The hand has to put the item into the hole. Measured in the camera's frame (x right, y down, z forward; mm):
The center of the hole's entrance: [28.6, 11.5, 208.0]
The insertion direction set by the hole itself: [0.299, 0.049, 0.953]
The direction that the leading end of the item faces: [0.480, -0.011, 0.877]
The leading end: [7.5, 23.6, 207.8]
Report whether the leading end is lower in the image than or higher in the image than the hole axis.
lower
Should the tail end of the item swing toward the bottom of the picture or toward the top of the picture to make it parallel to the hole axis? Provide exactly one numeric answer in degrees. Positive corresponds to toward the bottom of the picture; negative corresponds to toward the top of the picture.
-3
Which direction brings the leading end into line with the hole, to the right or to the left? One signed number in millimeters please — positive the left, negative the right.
-20.2
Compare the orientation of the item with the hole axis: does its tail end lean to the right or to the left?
left
